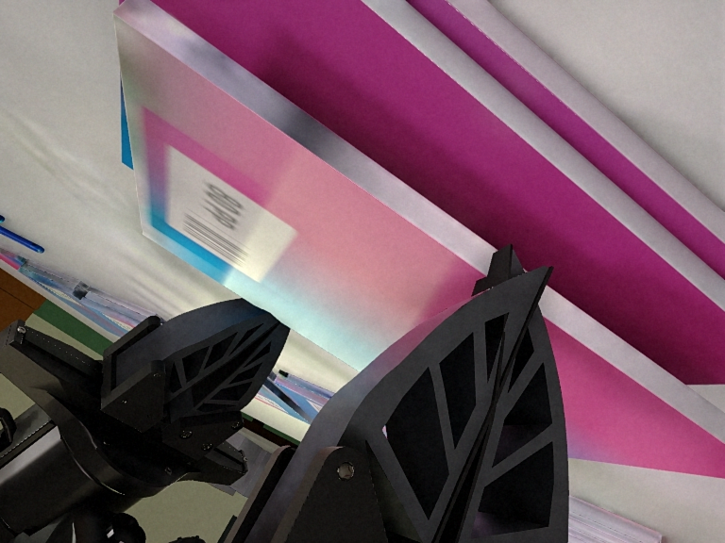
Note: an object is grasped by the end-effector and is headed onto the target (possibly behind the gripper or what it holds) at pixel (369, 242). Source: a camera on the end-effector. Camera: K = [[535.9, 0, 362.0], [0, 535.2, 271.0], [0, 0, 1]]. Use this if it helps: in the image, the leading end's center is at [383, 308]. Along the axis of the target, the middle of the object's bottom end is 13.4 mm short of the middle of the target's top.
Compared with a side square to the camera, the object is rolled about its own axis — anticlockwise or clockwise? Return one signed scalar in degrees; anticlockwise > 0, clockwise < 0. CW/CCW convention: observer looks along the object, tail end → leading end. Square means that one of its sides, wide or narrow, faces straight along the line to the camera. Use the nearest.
-14

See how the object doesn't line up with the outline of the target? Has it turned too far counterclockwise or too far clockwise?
counterclockwise

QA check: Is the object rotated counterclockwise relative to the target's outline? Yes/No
Yes

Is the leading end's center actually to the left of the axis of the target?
No

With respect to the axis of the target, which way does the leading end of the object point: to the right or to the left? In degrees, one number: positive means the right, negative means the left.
0

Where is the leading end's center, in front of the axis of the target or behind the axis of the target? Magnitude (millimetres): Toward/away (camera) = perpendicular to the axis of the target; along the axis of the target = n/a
15 mm behind

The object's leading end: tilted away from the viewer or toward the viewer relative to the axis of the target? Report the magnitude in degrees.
1° toward
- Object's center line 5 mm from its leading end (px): [377, 319]
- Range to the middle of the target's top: 18.7 cm
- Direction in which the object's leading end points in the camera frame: [0.47, -0.80, 0.37]
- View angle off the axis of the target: 64°
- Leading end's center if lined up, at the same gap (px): [351, 272]
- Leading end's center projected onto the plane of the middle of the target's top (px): [399, 278]
